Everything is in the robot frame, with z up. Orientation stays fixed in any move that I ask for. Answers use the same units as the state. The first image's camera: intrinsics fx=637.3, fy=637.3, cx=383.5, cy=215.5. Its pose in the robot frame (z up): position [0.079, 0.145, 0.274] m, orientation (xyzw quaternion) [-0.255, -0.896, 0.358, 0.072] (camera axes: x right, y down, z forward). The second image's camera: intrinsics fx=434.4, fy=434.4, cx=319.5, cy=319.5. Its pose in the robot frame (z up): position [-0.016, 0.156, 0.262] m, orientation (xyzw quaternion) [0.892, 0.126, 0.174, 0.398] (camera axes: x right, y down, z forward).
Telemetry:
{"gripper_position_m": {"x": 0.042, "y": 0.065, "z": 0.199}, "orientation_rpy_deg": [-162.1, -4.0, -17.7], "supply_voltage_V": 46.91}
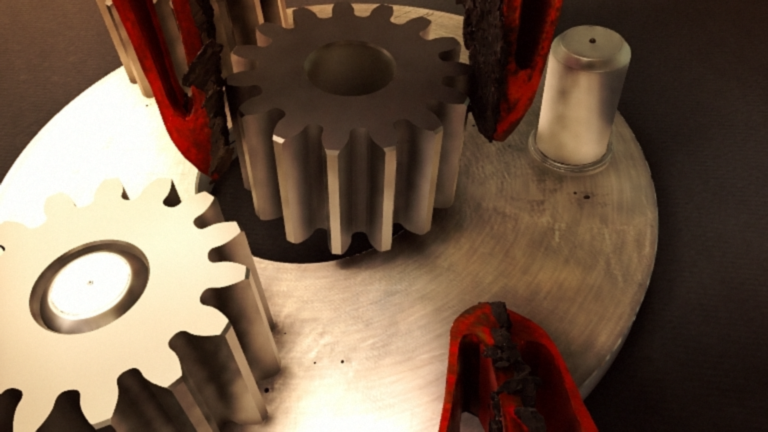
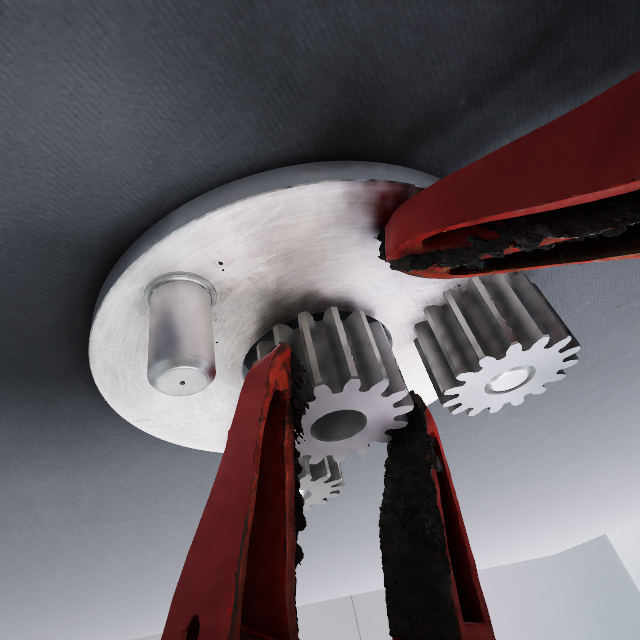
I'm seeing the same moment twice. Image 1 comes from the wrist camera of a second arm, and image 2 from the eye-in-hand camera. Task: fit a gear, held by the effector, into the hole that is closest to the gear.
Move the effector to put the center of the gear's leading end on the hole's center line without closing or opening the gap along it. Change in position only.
{"x": 0.004, "y": -0.009, "z": 0.000}
